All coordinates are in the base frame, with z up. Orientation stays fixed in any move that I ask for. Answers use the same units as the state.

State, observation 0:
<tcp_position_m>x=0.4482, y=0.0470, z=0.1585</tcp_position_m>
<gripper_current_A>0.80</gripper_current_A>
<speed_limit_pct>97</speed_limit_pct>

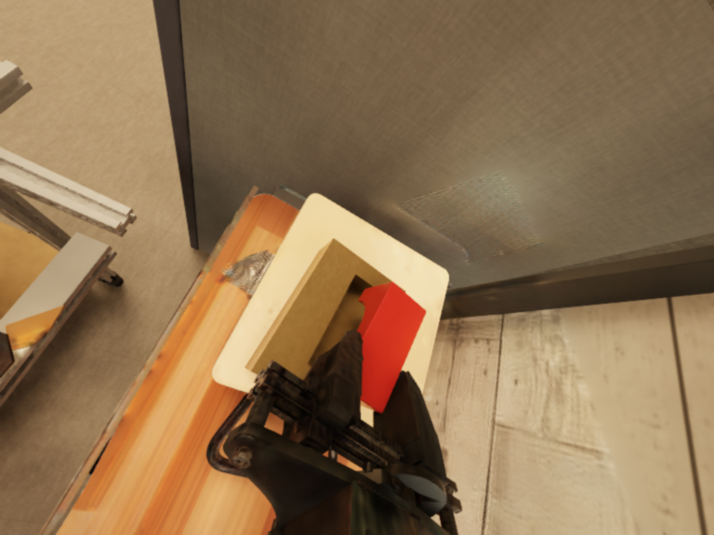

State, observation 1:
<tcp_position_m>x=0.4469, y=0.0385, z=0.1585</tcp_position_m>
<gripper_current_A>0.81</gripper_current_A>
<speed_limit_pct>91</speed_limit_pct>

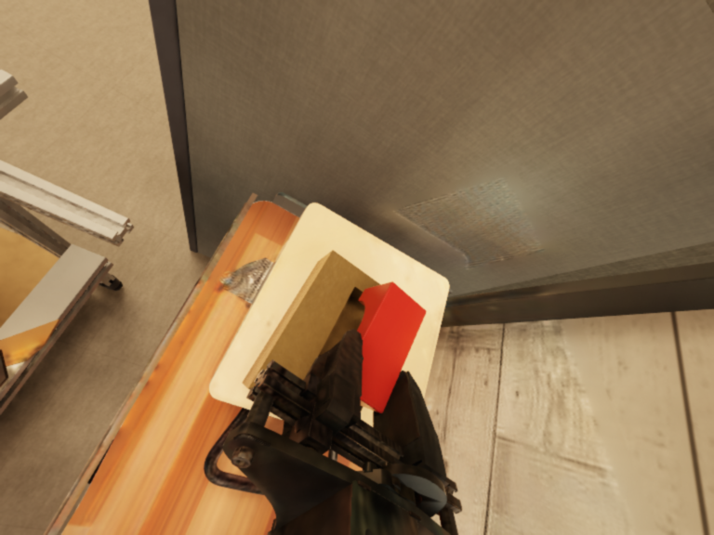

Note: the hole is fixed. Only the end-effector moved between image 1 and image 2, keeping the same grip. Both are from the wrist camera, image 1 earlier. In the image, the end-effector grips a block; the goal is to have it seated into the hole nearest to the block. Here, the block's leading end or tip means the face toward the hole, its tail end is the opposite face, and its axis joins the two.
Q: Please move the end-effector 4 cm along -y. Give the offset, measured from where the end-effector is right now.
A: x=0.0000, y=-0.0400, z=0.0000
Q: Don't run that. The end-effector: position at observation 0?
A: x=0.4482, y=0.0470, z=0.1585
